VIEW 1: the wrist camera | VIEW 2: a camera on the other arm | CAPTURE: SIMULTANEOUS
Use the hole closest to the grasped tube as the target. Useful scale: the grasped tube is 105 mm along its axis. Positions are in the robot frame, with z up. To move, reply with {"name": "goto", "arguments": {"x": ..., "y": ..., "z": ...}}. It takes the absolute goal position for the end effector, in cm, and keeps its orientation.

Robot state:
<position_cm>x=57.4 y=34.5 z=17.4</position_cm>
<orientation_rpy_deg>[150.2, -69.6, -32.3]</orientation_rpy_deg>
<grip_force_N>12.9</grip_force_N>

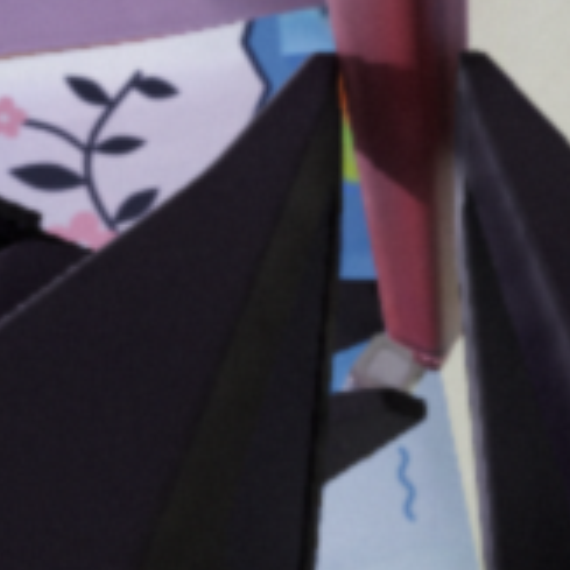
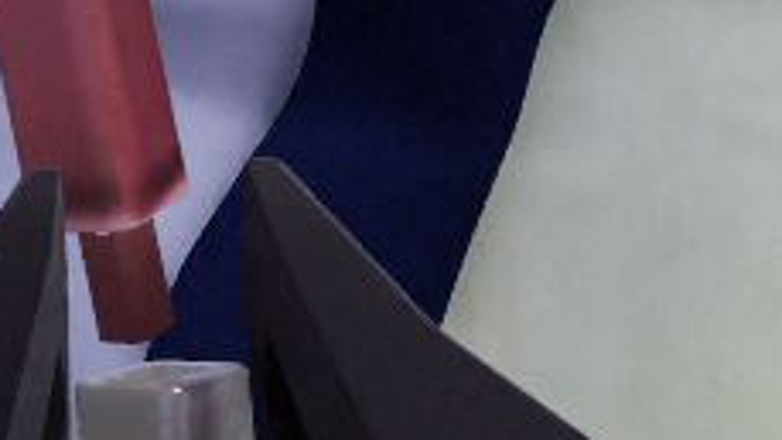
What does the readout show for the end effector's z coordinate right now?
17.4 cm
